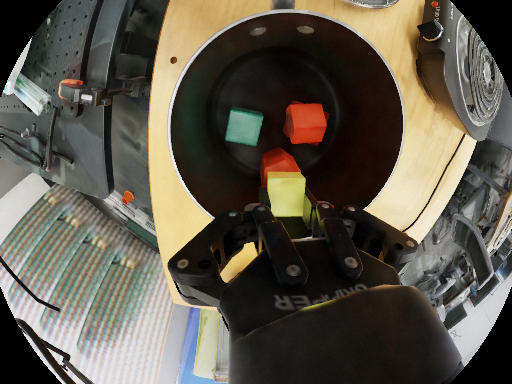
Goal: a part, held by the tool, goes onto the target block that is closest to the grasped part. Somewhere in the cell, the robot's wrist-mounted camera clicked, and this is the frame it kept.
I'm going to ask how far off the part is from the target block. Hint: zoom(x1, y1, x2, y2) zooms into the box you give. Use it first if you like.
zoom(230, 130, 330, 230)
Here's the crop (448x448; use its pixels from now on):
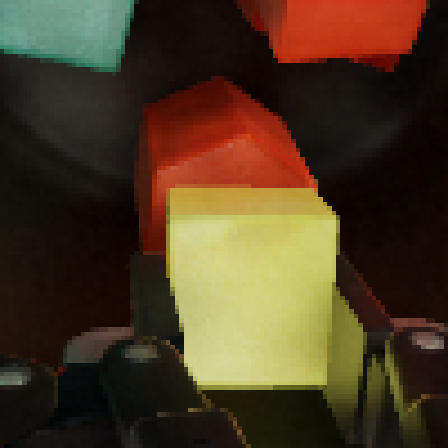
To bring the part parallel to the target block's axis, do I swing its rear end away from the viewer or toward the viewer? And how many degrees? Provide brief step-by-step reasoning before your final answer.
Leading end at (239, 263)
20 mm back along its center line: (247, 292)
If it were straight, that would be at (255, 317)
The difference has a component of 24.1 px toward the viewer
At about 4.3 px/mm, that's 24.1 / 4.3 = 5.6 mm
Its rear end leans asin(5.6 / 20) = 16° that way, so its leading end points away from the viewer
Answer: Away, 16°
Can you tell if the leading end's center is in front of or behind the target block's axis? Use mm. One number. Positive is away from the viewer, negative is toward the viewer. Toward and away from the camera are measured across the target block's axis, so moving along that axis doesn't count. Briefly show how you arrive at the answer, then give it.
Leading end at (239, 263), target block at (230, 221)
Gap along the axis ≈ 13.1 mm
Pushed straight on, it lands at (230, 232)
Its miss has a component of 10.5 px away from the viewer
Scale that way ≈ 3.88 px/mm
Offset = 10.5 / 3.88 = 2.7 mm
Answer: +2.7
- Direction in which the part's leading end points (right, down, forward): [0.06, -0.29, 0.96]
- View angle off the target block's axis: 30°
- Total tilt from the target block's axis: 16°
